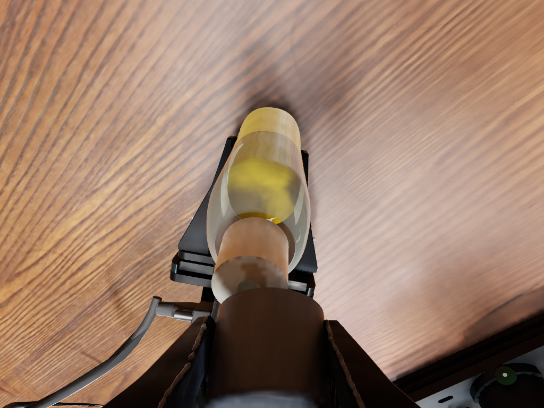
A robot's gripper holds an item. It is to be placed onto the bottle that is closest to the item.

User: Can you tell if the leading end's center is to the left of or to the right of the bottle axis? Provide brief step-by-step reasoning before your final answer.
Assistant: Leading end at [270, 317], bottle at [249, 288]
Gap along the axis ≈ 12.1 mm
Pushed straight on, it lands at [272, 290]
Its miss has a component of 22.9 px to the right
Scale that way ≈ 2.96 px/mm
Offset = 22.9 / 2.96 = 7.7 mm
Final answer: Right

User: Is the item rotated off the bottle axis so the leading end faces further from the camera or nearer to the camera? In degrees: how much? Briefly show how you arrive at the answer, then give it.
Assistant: If it were straight, the item would be seen about 46° from end-on
It's seen about 61° from end-on
Its tail end leans 61 - 46 = 15° further from the camera, so its leading end points nearer to the camera
Final answer: 15° nearer
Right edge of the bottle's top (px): [288, 292]
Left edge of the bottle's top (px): [210, 285]
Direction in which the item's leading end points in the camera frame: [0.03, -0.67, 0.74]
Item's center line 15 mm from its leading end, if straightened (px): [268, 361]
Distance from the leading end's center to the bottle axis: 7.7 mm
